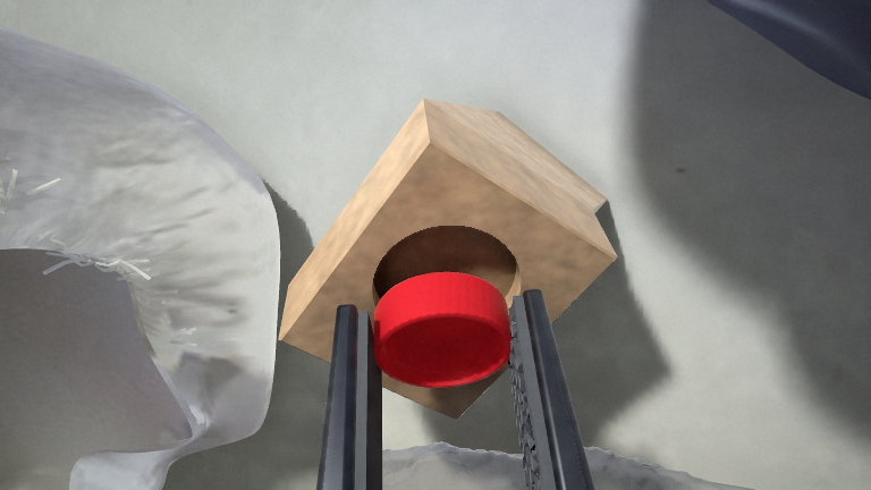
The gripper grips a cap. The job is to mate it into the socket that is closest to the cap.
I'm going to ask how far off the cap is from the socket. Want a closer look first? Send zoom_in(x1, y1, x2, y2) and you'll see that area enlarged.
zoom_in(300, 150, 580, 430)
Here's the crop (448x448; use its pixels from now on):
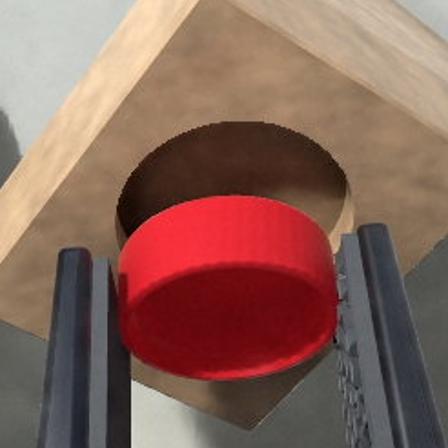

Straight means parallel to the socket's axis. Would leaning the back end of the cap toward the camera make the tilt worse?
No

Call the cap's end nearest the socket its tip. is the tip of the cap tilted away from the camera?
no

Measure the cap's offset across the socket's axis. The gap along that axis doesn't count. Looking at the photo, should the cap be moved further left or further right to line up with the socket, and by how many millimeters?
Further right, 2 mm

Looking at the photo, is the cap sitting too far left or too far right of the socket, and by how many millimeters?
Too far left, 2 mm

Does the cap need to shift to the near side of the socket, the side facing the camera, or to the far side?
far

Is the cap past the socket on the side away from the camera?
No
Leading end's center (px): (225, 258)
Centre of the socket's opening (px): (235, 222)
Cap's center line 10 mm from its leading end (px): (229, 317)
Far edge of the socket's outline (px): (247, 312)
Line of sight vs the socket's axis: 37°
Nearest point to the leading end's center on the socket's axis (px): (240, 259)
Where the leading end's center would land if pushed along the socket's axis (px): (220, 221)
